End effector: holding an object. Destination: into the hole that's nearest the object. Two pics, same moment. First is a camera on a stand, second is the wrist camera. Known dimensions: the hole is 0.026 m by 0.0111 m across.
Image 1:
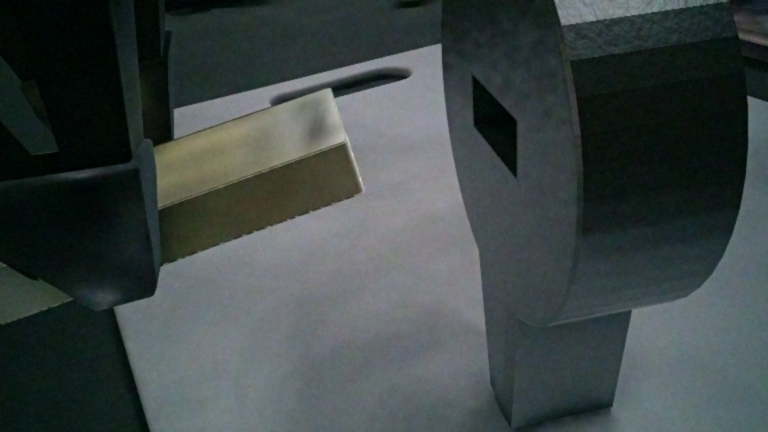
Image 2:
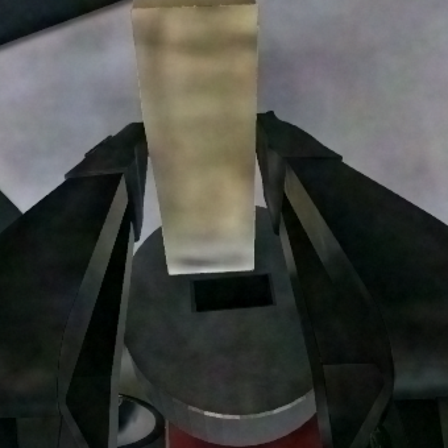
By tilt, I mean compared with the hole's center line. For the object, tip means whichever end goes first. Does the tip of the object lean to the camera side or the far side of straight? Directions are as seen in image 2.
It leans to the camera side, by 11°.
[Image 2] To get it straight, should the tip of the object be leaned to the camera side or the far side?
Lean it 11° to the far side.
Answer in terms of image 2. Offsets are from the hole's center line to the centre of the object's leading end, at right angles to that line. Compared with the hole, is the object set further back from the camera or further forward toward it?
Further forward
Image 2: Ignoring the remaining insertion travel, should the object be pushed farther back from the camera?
Yes.
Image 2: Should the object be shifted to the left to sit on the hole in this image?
No
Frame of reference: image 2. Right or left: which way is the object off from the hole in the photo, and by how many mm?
Left, 6.3 mm
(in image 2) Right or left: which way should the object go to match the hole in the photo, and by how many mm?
Right, 6.3 mm
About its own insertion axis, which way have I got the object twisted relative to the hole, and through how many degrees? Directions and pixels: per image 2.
Clockwise, through 2 degrees.
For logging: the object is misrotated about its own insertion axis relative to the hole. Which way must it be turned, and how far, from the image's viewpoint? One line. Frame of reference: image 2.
counterclockwise 2 degrees
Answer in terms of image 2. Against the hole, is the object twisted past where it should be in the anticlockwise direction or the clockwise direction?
clockwise
